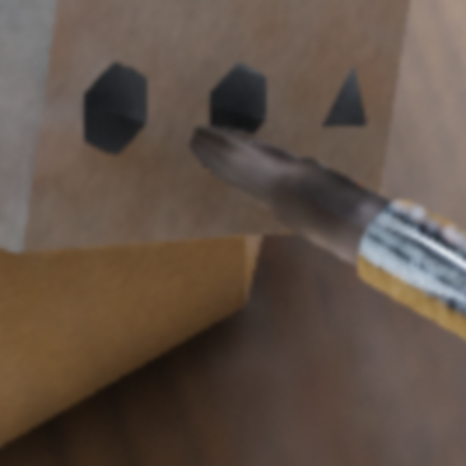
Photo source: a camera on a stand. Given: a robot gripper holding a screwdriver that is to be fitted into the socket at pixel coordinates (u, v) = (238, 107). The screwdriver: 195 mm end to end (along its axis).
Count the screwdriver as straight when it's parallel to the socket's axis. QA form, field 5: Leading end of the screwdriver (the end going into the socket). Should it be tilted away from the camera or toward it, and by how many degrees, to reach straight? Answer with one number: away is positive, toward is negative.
4°
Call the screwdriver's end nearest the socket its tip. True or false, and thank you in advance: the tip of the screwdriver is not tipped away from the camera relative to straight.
True
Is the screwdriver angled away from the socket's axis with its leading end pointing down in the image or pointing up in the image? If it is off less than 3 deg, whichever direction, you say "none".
Up
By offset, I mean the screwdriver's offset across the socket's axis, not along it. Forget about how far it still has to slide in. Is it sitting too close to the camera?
Yes
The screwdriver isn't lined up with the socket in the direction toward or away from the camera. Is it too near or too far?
Too near
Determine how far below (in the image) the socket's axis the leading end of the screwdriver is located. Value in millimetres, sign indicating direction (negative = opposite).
3.7
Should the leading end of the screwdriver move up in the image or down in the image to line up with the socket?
Up
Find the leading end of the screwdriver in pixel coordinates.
(197, 135)
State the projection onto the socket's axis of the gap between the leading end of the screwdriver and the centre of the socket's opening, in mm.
4.3
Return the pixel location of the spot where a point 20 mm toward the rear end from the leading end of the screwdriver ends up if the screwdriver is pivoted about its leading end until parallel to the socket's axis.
(356, 182)
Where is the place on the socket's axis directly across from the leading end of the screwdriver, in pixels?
(269, 116)
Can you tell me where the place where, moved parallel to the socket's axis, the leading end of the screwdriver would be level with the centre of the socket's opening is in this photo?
(166, 126)
